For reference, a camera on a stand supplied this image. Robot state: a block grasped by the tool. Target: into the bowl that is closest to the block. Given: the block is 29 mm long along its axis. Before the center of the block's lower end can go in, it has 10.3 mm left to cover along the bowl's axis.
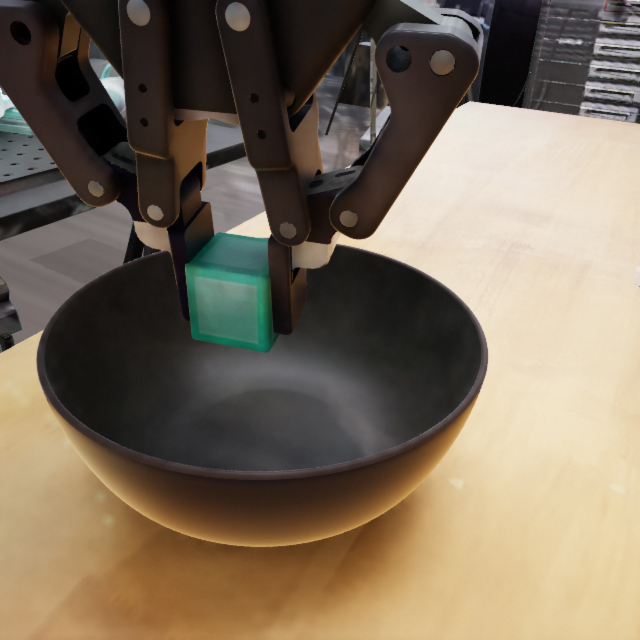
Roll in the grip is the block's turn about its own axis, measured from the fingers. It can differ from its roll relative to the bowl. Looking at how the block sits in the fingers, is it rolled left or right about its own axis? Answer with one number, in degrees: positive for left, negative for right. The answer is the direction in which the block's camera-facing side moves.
1.7

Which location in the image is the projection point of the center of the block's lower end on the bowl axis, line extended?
(268, 298)

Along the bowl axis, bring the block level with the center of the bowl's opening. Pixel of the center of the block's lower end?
(244, 350)

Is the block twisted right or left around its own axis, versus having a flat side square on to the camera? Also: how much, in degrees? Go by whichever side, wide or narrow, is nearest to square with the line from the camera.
22.8° left

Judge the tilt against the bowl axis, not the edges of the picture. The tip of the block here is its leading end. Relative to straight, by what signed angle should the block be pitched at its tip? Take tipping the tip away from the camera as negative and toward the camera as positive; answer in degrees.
+2.2°

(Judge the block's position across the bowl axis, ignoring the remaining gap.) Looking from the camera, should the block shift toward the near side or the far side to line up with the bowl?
Far side

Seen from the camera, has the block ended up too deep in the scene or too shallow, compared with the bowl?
Too shallow

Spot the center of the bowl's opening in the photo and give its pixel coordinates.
(268, 320)

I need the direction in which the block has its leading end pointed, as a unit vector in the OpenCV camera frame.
[-0.03, 0.84, 0.54]

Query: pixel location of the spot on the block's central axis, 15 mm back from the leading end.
(242, 290)

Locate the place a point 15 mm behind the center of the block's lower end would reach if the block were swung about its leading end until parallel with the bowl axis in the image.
(242, 289)

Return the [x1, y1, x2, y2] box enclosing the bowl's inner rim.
[43, 239, 480, 469]

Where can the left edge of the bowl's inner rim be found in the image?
(51, 324)

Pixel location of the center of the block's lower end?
(243, 326)
